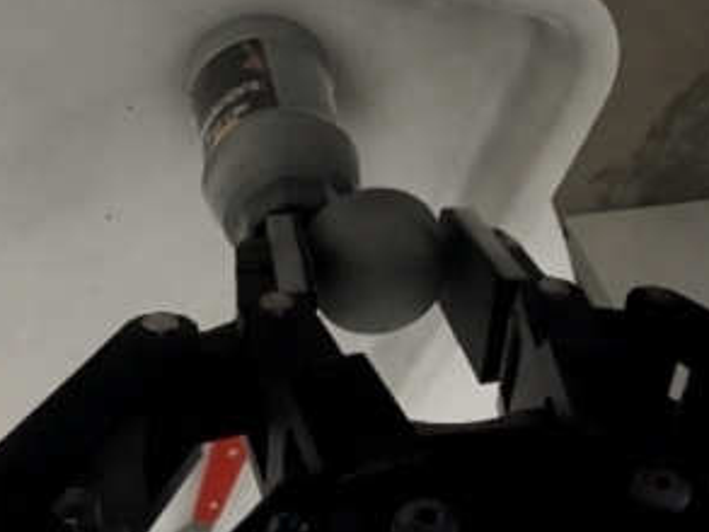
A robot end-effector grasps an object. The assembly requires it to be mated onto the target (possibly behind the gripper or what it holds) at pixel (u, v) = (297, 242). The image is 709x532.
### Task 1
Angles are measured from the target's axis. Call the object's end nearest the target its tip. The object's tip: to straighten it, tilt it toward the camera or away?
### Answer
Toward, by 13°.
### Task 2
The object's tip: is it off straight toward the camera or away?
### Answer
Away, by 13°.
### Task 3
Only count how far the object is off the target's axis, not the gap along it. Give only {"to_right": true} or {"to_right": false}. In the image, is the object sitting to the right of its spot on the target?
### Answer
{"to_right": true}
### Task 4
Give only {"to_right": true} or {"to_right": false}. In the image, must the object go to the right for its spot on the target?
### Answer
{"to_right": false}
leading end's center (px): [371, 253]
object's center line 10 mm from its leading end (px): [380, 279]
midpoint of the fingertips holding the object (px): [366, 255]
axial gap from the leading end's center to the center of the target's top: 8.7 mm
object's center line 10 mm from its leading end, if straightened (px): [382, 287]
